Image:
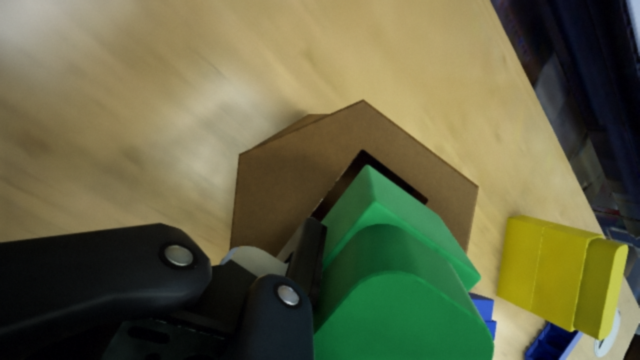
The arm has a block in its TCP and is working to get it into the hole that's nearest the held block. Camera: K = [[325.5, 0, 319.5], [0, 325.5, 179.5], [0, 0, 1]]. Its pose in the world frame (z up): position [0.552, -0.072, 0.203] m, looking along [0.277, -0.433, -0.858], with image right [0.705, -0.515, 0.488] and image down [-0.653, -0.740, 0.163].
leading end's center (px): (347,257)
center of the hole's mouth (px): (344,237)
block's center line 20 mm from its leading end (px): (347,289)
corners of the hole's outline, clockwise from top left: (361,148), (429,199), (327,320), (266,271)
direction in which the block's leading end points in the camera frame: [0.10, -0.26, 0.96]
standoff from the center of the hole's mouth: 13 mm
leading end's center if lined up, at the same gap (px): (341,246)
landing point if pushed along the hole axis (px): (349,247)
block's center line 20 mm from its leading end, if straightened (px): (344,279)
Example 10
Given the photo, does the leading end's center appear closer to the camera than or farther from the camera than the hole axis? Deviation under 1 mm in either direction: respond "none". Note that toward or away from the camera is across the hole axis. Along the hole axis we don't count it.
farther
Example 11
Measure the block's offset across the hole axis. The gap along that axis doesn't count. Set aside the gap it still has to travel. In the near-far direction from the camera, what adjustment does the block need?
Move it nearer the camera.
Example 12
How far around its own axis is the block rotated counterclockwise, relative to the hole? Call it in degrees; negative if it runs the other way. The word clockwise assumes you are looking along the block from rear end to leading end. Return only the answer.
1
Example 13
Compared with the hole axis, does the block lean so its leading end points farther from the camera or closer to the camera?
closer
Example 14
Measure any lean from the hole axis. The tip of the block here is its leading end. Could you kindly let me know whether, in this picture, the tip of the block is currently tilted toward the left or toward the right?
The tip is tilted toward the left.
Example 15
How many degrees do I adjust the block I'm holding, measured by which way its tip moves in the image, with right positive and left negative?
4°
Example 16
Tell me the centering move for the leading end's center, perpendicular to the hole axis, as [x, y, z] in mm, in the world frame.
[1.0, 4.1, -1.7]
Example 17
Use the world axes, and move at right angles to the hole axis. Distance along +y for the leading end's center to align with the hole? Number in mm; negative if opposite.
4
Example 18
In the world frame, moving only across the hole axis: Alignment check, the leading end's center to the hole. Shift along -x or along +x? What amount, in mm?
1 mm +x
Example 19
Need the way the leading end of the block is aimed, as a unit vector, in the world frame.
[0.50, -0.27, -0.82]
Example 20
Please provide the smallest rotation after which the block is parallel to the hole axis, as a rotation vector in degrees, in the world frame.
[-8, 3, -6]
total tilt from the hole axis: 10 degrees
